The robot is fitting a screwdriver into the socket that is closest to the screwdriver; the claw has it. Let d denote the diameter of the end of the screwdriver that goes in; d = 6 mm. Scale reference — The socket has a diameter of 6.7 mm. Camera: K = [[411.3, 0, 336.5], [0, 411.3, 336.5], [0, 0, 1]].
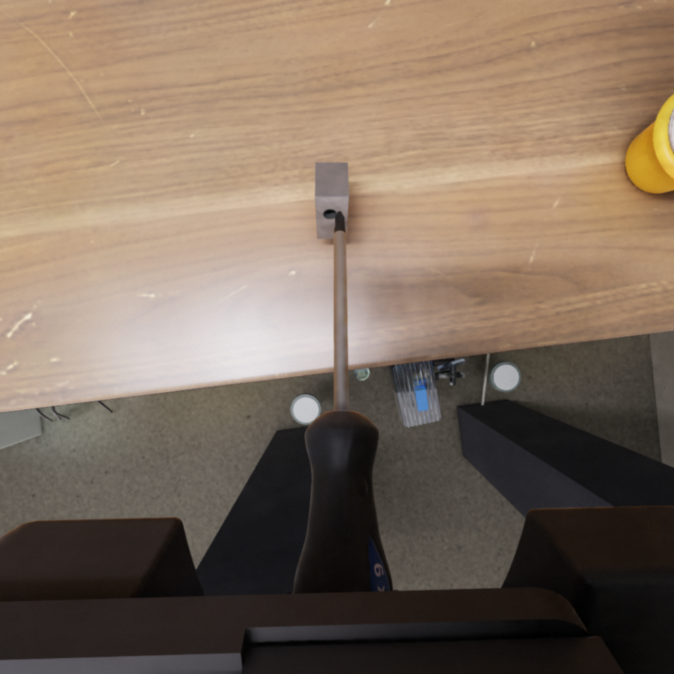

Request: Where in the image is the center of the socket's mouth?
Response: x=330, y=214

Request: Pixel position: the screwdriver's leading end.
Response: x=339, y=211

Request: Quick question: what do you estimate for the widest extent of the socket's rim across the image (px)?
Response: 13

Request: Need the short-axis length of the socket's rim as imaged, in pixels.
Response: 9

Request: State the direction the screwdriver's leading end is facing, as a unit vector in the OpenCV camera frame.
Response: [0.00, -0.91, 0.41]

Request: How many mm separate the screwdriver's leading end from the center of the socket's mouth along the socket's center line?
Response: 5.2 mm

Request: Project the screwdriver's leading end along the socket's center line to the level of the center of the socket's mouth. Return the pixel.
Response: x=339, y=203

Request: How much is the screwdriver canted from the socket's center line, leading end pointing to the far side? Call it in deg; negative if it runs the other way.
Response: -1

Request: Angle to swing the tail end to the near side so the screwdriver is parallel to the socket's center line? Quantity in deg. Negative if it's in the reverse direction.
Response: 1

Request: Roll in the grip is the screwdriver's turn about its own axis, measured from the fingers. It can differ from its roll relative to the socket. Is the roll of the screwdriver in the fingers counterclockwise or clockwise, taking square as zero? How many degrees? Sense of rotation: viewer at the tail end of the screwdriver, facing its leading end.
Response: Can't tell exactly from this view: probably between 23° clockwise and 6° counterclockwise. A closer look or another angle would help.

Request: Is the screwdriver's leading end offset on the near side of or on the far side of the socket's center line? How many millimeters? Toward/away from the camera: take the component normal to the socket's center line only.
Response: 7.3 mm to the near side

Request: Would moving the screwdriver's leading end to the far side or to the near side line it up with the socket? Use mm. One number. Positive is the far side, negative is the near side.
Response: 7.3
